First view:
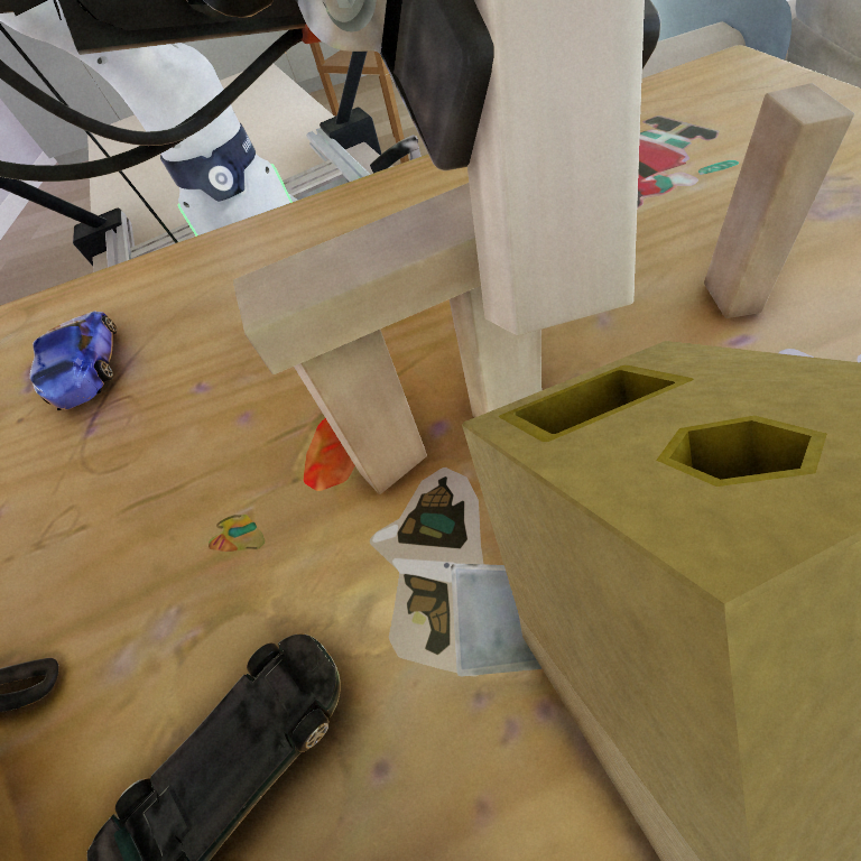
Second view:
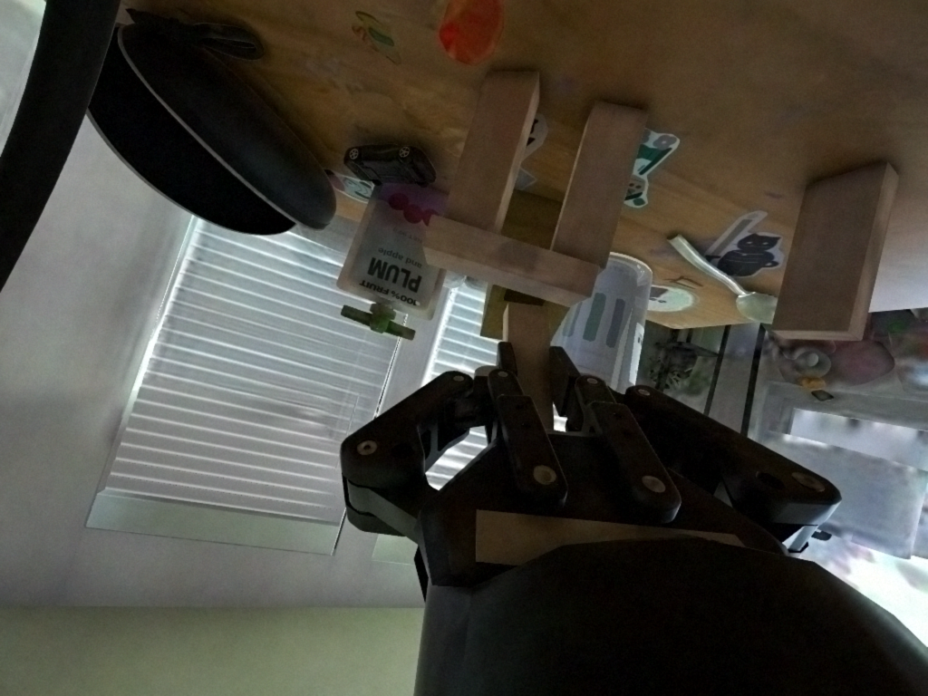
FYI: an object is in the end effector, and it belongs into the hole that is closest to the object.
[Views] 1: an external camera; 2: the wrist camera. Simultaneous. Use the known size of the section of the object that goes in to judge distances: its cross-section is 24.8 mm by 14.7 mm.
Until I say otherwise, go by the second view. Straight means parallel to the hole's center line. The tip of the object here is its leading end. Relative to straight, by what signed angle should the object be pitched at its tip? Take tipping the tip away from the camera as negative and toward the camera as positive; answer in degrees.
-11°
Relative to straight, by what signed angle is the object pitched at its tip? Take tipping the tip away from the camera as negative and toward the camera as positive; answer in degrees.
+11°
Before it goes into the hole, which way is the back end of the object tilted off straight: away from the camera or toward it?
The back end is tilted 11° away from the camera.
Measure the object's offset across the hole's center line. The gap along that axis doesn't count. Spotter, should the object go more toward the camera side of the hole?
No
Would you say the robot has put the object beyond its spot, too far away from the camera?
No
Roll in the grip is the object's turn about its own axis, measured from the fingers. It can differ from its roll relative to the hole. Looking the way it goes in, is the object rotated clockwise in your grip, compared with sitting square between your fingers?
Yes
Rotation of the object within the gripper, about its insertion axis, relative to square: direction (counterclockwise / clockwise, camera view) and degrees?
clockwise, 5°
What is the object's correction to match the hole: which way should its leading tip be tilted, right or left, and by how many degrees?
Right, 2 degrees
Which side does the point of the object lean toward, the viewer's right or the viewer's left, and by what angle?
The viewer's left, 2°
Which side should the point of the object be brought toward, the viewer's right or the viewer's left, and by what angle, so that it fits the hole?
The viewer's right, 2°
